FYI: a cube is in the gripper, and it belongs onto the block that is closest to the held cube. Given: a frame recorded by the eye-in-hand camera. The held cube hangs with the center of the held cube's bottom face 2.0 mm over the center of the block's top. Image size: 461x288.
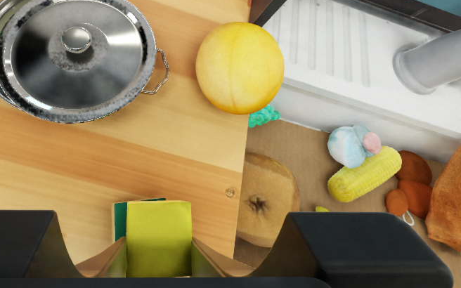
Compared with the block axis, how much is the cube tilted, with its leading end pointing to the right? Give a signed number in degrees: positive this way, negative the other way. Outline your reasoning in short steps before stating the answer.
Leading end at (154, 231)
20 mm back along its center line: (158, 236)
If it were straight, that would be at (161, 234)
The difference has a component of 3.5 px to the left
At about 2.07 px/mm, that's 3.5 / 2.07 = 1.7 mm
Its back end leans asin(1.7 / 20) = 5° that way, so its leading end points to the right
Final answer: +5
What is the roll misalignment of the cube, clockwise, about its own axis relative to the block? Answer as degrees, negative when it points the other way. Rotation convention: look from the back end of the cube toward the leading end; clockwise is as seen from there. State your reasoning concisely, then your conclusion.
Across its leading end, its midline runs from (126, 232) to (181, 230)
Matched to the block, that would run from (126, 234) to (181, 227)
So it's rolled about 4° clockwise
Final answer: +4
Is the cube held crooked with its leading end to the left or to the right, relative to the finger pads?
Left
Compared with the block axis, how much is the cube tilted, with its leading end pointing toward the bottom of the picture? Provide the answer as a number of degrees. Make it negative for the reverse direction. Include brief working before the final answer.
Leading end at (154, 231)
20 mm back along its center line: (158, 236)
If it were straight, that would be at (161, 234)
The difference has a component of 1.6 px toward the bottom of the picture
At about 2.41 px/mm, that's 1.6 / 2.41 = 0.7 mm
Its back end leans asin(0.7 / 20) = 2° that way, so its leading end points toward the top of the picture
Final answer: -2
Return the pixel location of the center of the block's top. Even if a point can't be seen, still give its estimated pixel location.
(142, 229)
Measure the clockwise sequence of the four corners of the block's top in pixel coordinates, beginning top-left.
(114, 202), (166, 197), (171, 257), (115, 266)
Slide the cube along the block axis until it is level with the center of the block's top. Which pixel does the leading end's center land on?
(153, 230)
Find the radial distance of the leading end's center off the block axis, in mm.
6.1
